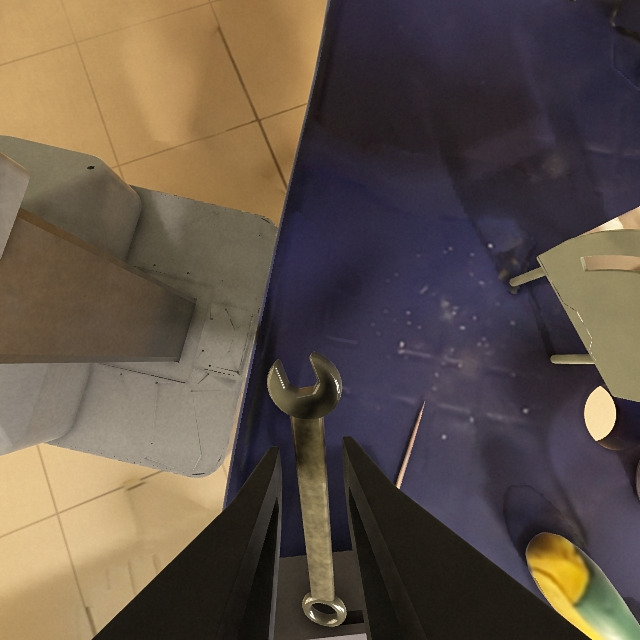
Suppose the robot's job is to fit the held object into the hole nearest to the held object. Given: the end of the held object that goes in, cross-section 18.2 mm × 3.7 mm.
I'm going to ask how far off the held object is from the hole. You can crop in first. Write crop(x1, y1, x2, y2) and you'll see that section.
crop(230, 450, 420, 640)
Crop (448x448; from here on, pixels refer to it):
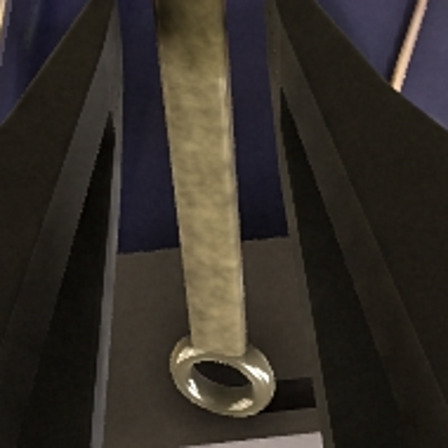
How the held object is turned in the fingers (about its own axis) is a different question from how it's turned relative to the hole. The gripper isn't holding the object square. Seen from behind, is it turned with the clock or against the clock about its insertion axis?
It's turned with the clock.
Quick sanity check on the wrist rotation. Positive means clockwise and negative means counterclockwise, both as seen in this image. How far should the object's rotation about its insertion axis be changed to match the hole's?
-14.5°
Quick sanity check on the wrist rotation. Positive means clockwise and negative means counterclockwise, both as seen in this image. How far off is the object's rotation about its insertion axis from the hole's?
14.5°
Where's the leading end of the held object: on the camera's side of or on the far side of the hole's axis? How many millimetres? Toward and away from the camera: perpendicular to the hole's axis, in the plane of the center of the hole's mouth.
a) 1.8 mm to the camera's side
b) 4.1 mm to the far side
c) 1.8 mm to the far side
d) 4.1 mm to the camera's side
a
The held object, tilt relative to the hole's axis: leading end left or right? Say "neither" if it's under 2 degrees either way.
neither
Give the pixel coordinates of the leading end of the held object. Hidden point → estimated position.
[224, 406]
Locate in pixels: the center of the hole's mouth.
[274, 396]
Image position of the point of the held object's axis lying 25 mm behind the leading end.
[216, 312]
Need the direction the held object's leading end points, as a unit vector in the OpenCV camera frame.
[0.06, 0.94, 0.34]
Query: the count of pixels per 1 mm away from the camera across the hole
6.7
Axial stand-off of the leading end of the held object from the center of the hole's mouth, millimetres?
2.3 mm
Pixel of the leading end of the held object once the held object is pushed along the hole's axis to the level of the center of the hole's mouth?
[225, 415]
